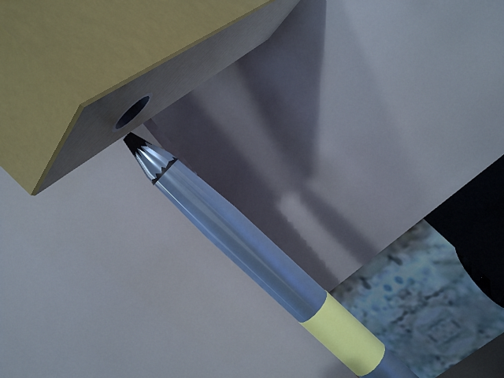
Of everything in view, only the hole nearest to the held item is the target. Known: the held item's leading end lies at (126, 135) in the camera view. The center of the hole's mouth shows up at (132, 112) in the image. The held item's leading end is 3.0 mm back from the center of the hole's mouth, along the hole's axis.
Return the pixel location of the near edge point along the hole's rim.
(129, 108)
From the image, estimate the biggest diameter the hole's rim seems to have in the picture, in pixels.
46 px
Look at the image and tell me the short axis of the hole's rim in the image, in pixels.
10 px
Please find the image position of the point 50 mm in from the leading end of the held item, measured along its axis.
(307, 301)
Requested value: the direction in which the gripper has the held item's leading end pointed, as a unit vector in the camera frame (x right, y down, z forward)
[-0.72, -0.68, -0.12]
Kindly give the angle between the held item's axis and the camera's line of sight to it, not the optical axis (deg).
83 deg
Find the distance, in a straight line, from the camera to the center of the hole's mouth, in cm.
11.0 cm
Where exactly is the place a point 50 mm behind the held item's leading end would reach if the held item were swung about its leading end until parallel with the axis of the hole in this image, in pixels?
(304, 312)
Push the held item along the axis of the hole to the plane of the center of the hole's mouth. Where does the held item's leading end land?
(116, 125)
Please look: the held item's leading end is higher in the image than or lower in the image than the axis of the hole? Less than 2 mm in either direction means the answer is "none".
Lower
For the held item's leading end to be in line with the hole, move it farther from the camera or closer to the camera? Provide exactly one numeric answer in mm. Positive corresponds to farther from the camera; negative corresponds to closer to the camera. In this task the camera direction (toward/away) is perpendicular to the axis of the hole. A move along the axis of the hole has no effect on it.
2.2
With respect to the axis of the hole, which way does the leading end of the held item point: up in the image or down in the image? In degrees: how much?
Down, 2 deg
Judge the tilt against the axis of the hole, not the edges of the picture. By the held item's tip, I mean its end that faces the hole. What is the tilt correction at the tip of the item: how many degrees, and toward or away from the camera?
4° away from the camera
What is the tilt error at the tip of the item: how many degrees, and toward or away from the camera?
4° toward the camera
